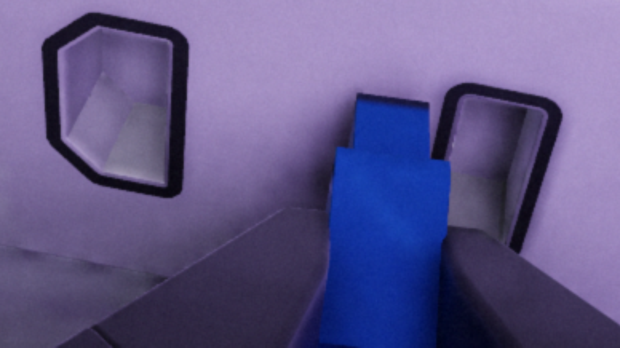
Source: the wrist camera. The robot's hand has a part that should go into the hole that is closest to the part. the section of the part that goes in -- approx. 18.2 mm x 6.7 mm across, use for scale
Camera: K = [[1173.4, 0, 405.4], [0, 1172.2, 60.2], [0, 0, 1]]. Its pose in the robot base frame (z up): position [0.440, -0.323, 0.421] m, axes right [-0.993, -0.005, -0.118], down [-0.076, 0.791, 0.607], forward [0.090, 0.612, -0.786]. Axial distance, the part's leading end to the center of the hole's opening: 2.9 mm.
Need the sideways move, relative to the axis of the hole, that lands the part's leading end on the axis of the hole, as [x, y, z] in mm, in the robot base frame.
[-10.0, 2.6, 0.0]
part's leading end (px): [378, 171]
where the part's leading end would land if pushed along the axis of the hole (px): [382, 150]
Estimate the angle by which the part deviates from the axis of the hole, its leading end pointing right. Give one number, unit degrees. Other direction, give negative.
-6
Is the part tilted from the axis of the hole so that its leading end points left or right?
left
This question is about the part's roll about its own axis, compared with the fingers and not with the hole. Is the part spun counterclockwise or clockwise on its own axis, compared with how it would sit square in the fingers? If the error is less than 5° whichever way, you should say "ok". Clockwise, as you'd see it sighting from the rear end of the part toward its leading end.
ok
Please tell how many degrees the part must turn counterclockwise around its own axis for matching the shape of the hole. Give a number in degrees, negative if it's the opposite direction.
0
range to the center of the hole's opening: 11.6 cm
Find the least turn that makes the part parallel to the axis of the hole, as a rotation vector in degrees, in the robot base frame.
[-1, 6, 0]
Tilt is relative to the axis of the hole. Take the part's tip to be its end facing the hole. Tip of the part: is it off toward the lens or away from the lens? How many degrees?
Away from the lens, 2°
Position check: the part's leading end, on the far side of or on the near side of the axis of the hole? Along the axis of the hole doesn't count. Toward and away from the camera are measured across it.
near side
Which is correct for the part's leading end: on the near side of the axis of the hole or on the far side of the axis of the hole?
near side
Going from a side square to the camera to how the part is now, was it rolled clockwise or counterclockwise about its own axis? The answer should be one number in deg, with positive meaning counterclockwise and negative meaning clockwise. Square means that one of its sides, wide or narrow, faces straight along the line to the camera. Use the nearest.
-6
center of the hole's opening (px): [484, 178]
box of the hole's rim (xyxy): [430, 96, 544, 252]
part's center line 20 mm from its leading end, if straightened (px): [345, 336]
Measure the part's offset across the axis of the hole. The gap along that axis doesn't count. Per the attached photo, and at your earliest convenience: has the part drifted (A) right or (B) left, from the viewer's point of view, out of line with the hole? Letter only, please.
B
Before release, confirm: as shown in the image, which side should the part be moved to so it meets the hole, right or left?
Right
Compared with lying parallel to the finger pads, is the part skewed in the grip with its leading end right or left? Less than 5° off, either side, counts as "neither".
neither
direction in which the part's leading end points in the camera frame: [0.01, -0.59, 0.81]
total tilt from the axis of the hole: 6°
